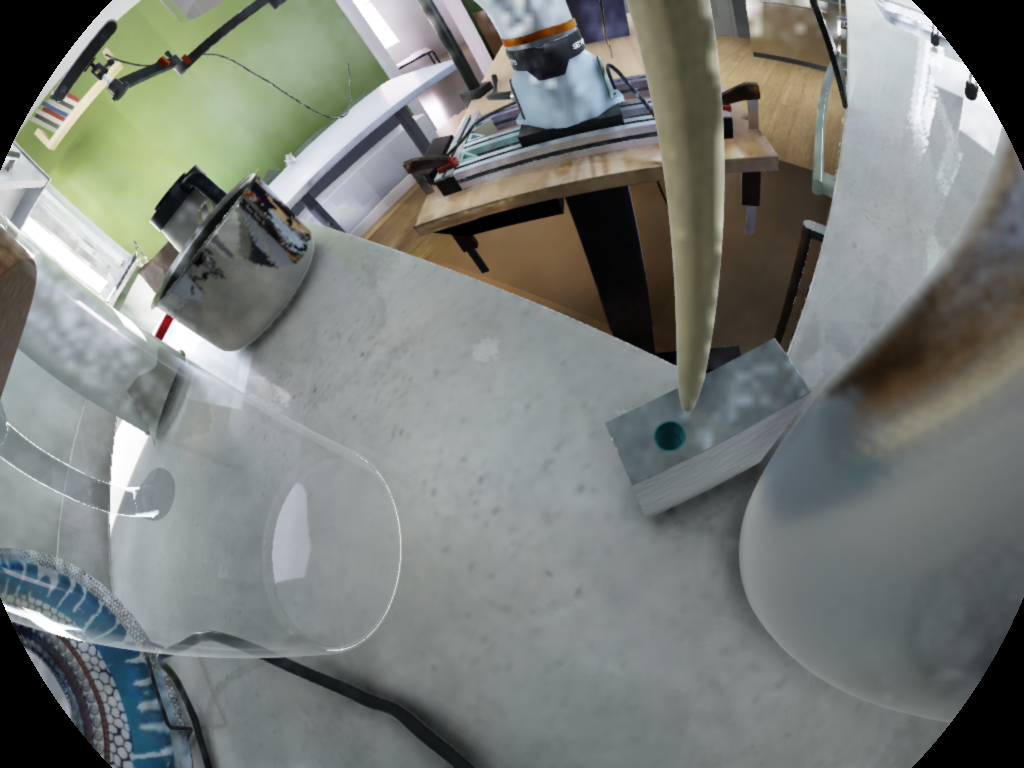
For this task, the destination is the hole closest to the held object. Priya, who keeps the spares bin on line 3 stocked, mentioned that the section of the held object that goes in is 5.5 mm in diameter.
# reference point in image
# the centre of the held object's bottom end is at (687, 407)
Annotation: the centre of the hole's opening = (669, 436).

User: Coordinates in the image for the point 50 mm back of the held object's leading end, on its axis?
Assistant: (696, 222)
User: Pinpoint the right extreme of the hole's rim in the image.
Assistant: (684, 436)
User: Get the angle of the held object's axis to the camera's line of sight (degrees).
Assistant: 22.3°
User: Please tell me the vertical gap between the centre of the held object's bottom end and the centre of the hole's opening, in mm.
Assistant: 3.0 mm
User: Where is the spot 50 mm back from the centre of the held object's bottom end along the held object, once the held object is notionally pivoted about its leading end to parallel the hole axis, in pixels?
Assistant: (688, 219)
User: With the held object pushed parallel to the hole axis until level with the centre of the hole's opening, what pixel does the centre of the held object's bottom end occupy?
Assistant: (686, 413)
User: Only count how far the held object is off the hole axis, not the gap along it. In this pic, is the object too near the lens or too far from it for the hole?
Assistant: Too far
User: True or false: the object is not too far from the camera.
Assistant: False
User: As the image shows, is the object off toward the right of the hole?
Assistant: Yes
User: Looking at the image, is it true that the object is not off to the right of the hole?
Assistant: No
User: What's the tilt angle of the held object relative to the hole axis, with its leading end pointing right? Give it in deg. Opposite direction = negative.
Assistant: -0.9
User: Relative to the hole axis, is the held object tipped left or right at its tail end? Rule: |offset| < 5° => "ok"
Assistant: ok
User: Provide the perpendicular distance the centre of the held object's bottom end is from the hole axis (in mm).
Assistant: 6.5 mm
